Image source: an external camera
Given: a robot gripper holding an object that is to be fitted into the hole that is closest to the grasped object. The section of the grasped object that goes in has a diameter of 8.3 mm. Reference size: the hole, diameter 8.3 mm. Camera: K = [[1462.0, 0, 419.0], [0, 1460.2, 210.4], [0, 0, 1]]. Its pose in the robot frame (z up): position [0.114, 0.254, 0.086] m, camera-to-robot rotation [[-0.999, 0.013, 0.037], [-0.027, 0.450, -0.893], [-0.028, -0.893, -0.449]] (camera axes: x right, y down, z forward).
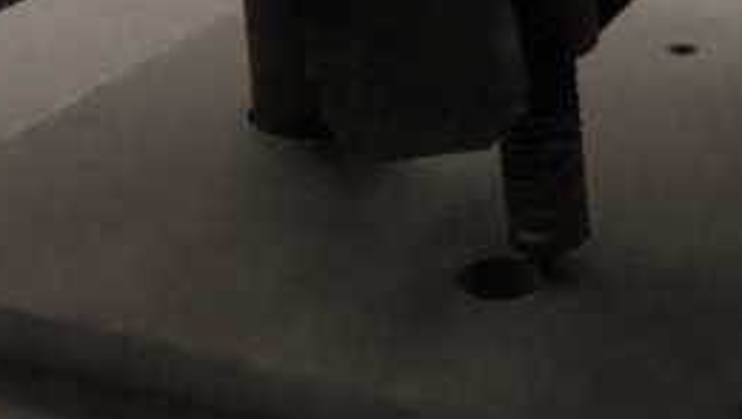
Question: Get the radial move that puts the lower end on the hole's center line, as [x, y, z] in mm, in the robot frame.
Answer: [5.1, 2.6, 0.0]

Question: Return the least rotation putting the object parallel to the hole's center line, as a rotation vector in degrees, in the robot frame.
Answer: [-2, -6, 0]

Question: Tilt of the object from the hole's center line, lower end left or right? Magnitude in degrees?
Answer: Right, 5.7 degrees

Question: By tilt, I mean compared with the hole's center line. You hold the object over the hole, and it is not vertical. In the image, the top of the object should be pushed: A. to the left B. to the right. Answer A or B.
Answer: B

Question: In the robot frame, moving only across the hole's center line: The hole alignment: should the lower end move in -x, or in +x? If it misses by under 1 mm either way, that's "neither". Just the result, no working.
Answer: +x

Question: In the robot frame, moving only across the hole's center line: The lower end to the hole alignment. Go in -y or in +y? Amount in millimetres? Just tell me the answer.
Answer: +y, 3 mm

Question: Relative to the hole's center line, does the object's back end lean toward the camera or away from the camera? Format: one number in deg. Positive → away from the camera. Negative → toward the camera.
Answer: 2.1

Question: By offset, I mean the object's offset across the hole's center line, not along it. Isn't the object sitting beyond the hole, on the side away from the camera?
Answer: Yes

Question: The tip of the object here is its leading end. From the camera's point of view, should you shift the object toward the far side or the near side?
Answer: The near side
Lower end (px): (549, 238)
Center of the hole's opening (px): (499, 277)
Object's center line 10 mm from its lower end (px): (540, 147)
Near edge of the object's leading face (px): (550, 257)
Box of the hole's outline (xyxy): [457, 257, 541, 298]
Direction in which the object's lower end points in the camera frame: [0.12, 0.90, 0.41]
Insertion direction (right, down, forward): [0.03, 0.89, 0.45]
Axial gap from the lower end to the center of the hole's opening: 3 mm
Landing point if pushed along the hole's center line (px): (549, 264)
